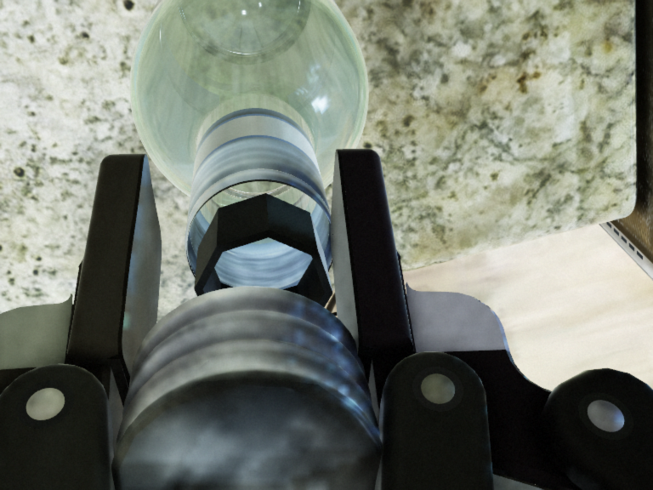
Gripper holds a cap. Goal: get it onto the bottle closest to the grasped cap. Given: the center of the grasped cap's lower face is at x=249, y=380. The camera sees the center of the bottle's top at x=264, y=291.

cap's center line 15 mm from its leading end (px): x=250, y=466
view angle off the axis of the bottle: 32°
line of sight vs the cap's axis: 38°
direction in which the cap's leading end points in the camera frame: [-0.11, -0.47, 0.88]
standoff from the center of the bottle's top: 34 mm
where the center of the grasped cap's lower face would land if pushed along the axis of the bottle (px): x=245, y=252
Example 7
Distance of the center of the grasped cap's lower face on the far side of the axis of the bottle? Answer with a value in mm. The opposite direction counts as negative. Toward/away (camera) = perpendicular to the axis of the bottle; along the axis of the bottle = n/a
-8
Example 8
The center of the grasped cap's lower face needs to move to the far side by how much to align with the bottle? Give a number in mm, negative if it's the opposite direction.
8
